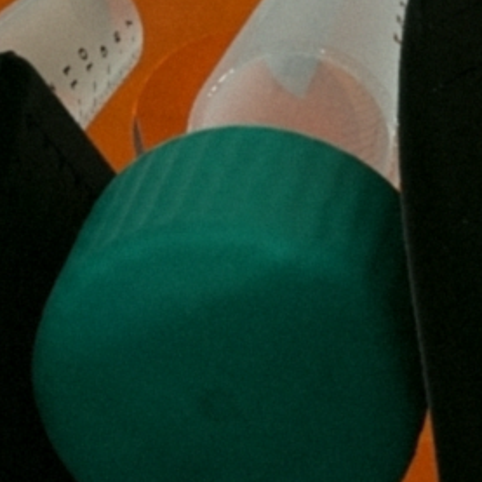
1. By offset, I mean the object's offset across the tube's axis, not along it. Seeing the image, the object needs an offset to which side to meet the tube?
The left

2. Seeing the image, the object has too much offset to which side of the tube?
The right

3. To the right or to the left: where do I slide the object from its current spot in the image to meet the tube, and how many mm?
To the left, 0.9 mm

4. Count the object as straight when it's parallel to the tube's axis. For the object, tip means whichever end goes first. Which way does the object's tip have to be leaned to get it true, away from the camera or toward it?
Away

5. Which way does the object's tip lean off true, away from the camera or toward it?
Toward
